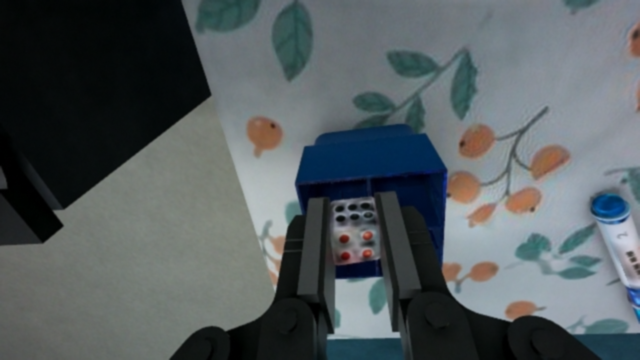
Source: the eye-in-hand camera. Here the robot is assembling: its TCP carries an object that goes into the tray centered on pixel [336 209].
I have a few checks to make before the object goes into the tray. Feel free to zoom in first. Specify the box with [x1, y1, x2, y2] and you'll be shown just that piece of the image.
[230, 80, 410, 260]
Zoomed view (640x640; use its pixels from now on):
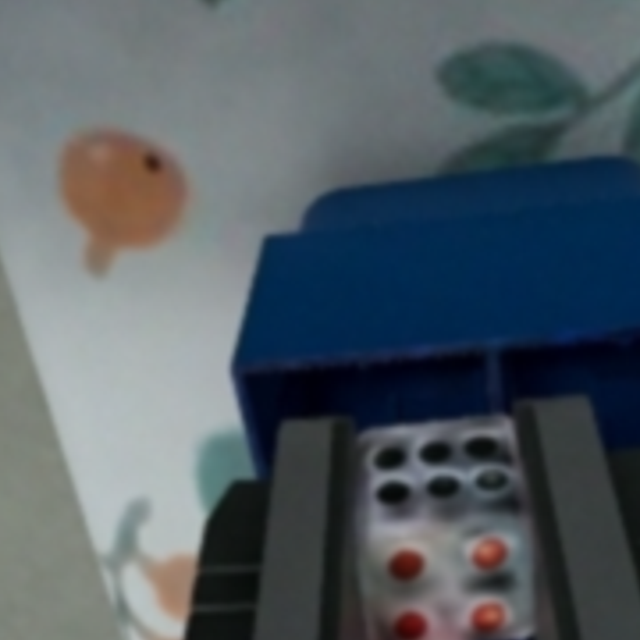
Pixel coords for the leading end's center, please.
(439,481)
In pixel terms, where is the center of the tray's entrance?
(379,460)
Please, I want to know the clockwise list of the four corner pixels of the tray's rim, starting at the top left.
(242,374), (489,350), (505,539), (285,555)
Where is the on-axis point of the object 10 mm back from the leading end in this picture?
(442,548)
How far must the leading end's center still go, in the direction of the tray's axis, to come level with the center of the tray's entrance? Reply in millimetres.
18 mm
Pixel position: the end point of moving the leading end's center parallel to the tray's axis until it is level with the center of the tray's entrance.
(434,384)
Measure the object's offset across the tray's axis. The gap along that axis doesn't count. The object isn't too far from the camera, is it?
No, it isn't.
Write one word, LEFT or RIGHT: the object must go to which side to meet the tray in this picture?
LEFT
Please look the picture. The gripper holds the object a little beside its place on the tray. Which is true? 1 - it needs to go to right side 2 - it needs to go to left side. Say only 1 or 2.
2
